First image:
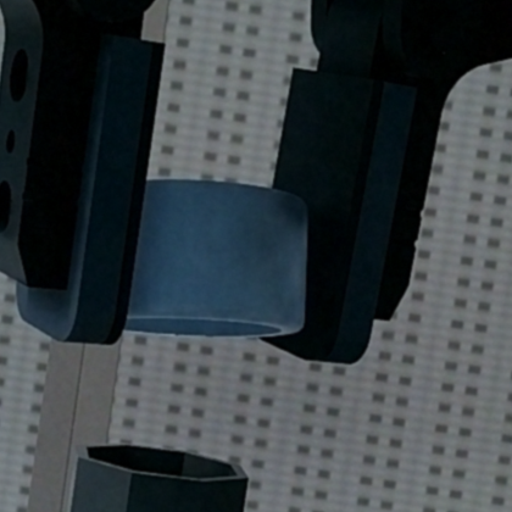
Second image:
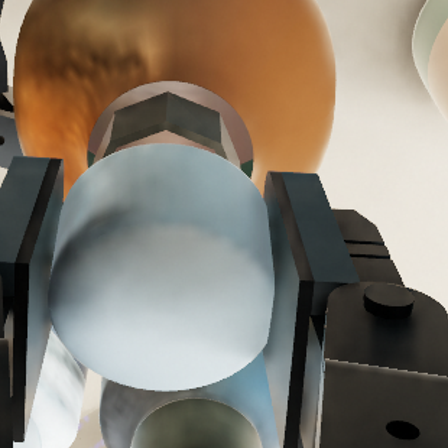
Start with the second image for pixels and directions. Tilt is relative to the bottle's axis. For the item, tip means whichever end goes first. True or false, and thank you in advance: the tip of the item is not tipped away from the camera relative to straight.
True
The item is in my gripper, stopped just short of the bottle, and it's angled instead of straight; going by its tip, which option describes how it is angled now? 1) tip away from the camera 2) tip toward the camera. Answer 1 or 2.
2
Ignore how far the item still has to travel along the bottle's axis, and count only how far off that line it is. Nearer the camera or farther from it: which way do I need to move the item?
Farther from it.
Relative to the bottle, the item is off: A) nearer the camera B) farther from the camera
A
